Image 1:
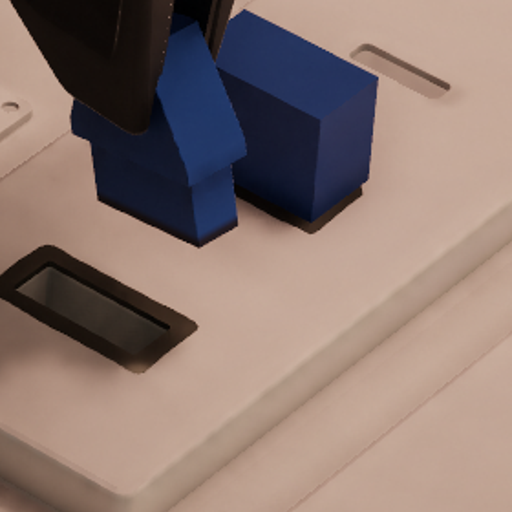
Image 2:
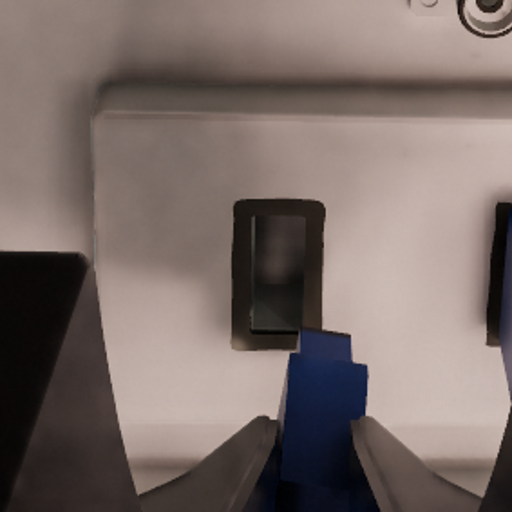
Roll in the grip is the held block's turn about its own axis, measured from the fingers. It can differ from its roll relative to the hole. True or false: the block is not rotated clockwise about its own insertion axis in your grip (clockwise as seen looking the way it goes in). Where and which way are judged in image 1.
False
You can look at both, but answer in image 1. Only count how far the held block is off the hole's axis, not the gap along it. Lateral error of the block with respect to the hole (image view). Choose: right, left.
Right
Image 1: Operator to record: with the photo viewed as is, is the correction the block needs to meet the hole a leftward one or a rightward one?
Leftward
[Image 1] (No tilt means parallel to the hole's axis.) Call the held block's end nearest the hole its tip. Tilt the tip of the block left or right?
Left
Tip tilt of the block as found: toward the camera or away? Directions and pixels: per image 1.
As found, the tip is tilted 7.3° toward the camera.
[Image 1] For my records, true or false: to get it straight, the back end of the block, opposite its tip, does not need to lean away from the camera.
True
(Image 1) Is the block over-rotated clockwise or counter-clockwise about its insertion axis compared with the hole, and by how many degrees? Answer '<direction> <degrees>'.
clockwise 9.3
